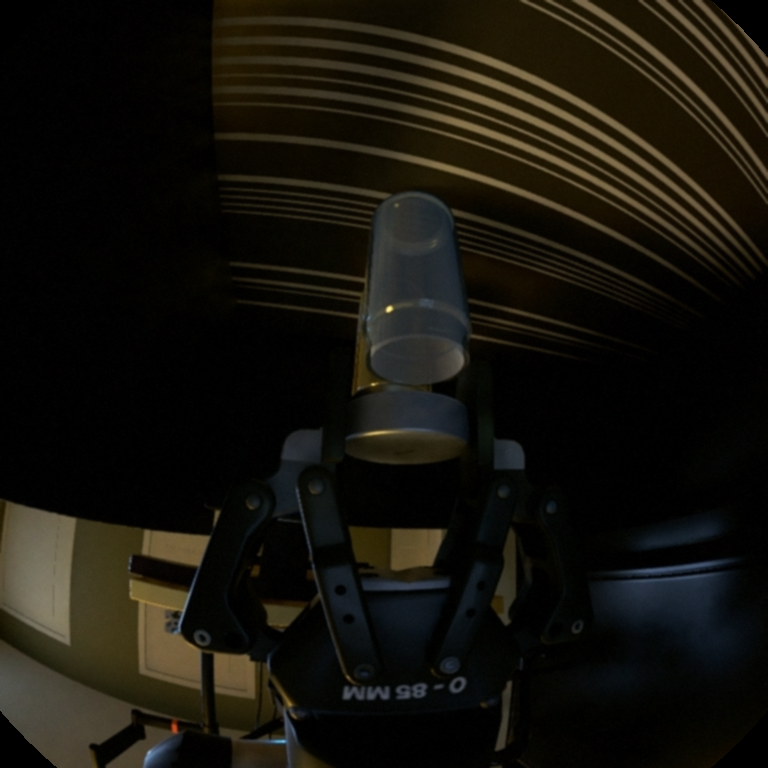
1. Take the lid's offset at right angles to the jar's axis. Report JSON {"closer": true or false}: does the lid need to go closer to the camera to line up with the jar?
{"closer": true}
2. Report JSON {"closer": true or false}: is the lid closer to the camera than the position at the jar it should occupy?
{"closer": false}
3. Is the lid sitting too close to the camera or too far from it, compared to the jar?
Too far
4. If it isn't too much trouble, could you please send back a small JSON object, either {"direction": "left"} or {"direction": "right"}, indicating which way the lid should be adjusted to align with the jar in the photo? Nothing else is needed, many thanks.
{"direction": "right"}
